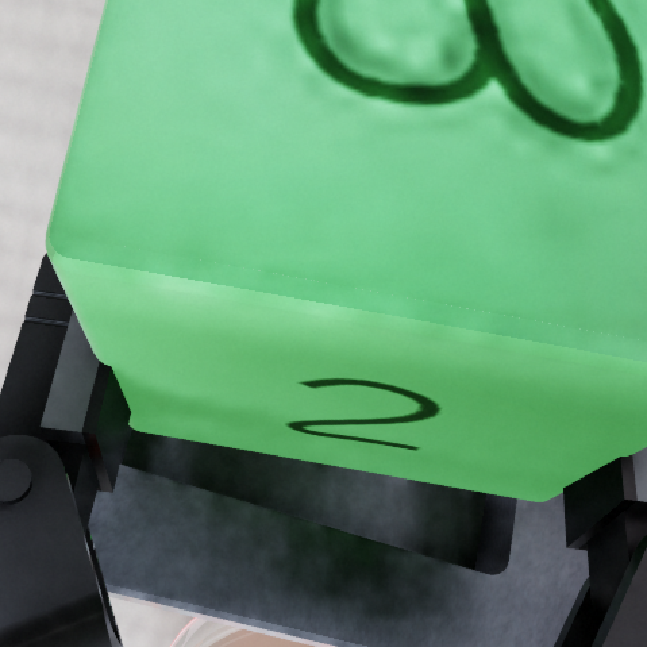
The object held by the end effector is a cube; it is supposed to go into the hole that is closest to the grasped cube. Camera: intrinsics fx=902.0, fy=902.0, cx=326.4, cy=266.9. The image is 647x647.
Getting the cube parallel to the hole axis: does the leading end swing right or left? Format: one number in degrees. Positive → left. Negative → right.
0

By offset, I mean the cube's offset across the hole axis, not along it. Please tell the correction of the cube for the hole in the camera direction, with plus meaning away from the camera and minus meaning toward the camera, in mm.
-5.0 mm

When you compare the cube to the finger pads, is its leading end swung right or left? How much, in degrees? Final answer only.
0°

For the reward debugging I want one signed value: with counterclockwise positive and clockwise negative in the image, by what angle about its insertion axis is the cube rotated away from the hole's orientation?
6°
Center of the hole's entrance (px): x=344, y=319
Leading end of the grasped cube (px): x=357, y=268
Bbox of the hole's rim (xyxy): [89, 106, 558, 575]
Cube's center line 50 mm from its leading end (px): x=402, y=113
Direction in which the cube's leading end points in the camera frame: [-0.09, 0.40, 0.91]
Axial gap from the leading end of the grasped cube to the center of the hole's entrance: 13.3 mm
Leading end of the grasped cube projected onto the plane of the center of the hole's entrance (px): x=349, y=295
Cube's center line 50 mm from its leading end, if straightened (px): x=400, y=117
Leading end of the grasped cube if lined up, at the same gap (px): x=351, y=294
